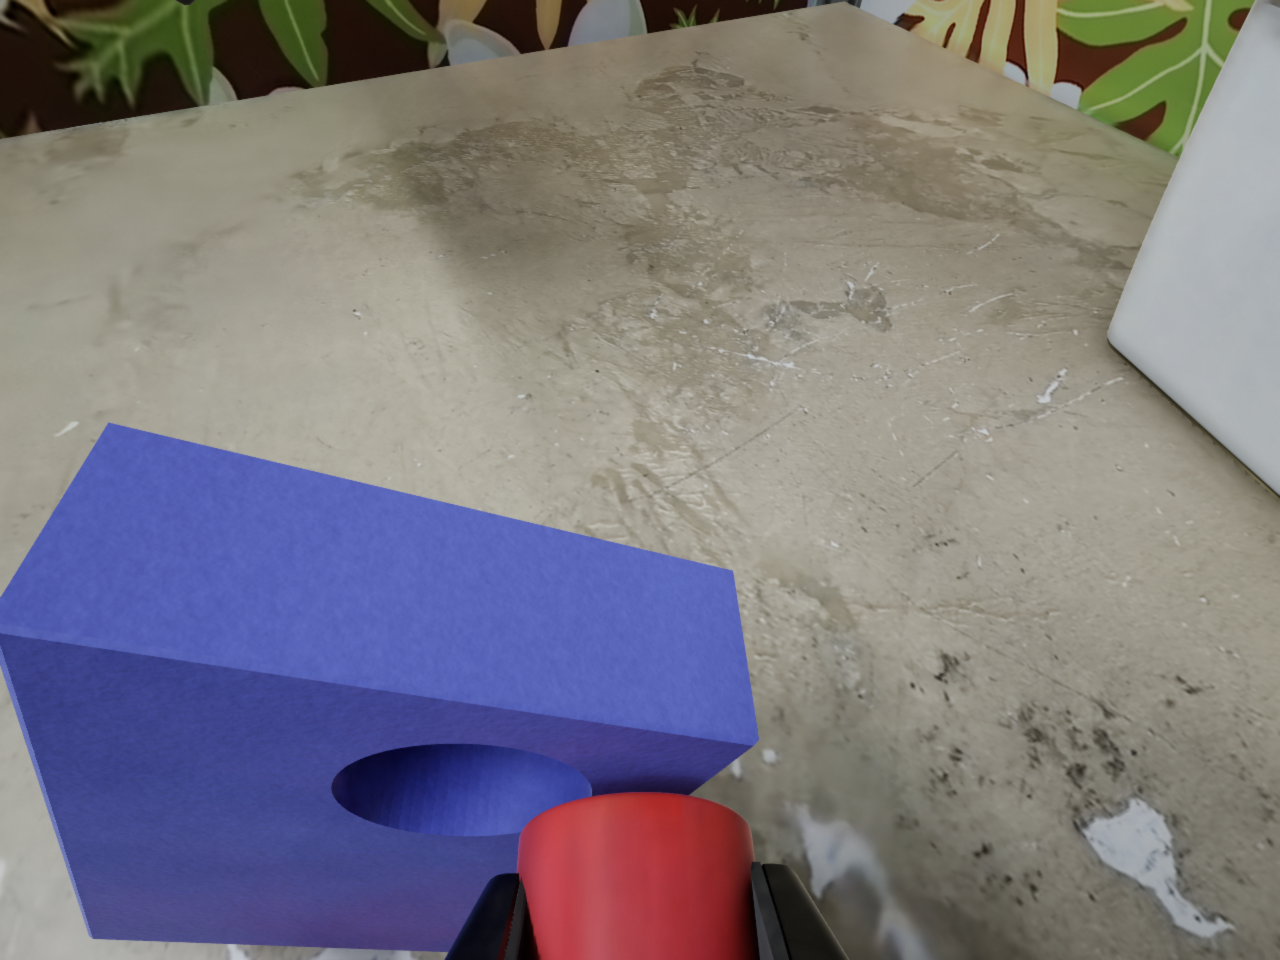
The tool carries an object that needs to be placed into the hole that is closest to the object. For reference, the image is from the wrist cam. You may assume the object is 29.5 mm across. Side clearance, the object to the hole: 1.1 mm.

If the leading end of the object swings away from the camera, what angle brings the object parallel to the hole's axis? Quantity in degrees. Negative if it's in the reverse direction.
-1.9
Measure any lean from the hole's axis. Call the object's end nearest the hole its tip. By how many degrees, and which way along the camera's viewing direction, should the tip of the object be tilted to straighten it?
1.9° toward the camera
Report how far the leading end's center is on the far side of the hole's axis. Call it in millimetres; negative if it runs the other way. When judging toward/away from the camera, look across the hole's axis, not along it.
3.5
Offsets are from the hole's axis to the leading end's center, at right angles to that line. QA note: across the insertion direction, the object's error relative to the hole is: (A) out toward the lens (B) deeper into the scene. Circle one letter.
B
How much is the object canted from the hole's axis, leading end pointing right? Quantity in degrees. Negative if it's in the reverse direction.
1.0
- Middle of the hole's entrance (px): [465, 795]
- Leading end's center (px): [635, 834]
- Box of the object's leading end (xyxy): [519, 789, 750, 871]
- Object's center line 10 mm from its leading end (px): [637, 922]
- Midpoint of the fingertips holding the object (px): [637, 910]
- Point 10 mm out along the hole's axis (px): [455, 883]
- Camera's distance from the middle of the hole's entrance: 10.5 cm
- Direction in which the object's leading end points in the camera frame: [-0.03, -0.72, 0.69]
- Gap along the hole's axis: 3.9 mm
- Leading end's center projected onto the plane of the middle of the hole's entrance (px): [634, 803]
